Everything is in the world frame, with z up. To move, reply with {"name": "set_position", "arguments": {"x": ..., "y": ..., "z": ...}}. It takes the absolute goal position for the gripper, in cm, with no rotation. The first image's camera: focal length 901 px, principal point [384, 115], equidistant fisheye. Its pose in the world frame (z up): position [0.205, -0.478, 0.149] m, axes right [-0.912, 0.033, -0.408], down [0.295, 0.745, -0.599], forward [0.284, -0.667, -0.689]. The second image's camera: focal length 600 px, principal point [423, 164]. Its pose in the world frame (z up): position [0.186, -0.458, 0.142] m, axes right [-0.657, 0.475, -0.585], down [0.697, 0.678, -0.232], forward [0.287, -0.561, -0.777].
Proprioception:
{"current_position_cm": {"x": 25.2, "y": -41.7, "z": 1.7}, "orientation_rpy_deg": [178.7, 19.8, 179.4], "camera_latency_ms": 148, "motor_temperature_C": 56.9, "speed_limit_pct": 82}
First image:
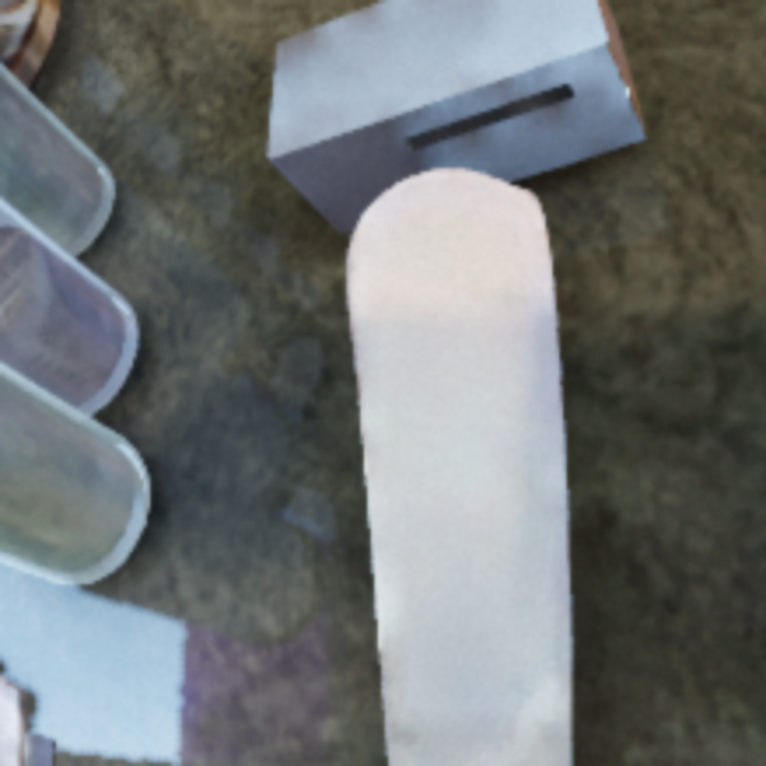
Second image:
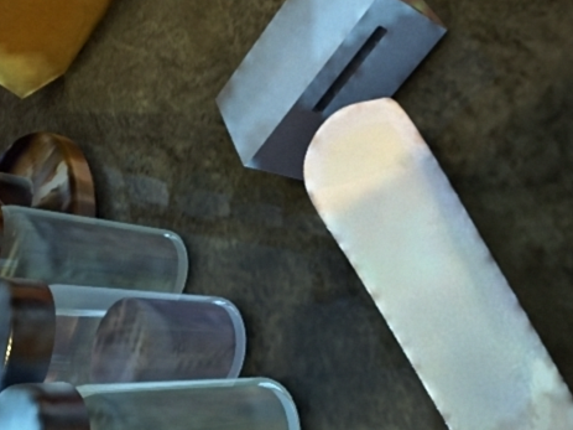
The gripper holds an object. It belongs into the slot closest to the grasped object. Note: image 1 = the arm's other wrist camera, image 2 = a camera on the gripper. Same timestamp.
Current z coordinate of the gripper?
1.7
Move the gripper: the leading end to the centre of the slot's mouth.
{"name": "set_position", "arguments": {"x": 24.3, "y": -43.5, "z": 0.8}}
